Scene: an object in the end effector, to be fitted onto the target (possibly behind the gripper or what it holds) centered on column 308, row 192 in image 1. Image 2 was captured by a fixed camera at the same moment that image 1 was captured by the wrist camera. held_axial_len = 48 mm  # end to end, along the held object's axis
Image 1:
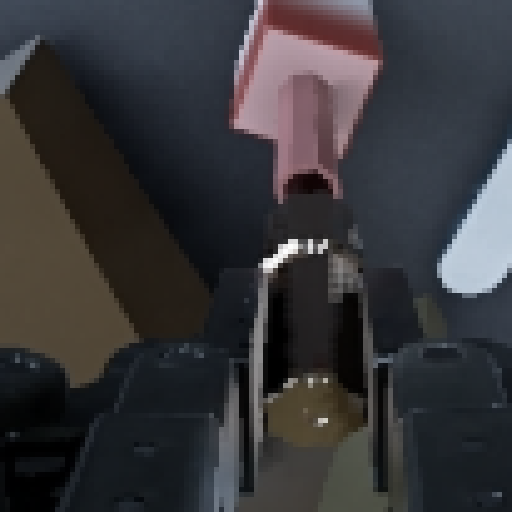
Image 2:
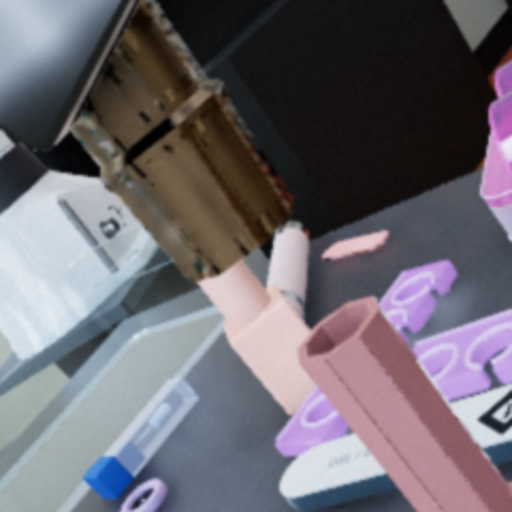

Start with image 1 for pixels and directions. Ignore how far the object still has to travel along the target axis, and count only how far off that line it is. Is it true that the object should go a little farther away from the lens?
Yes
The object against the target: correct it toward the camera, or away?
away
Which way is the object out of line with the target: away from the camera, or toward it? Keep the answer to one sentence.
It is out of line toward the camera.
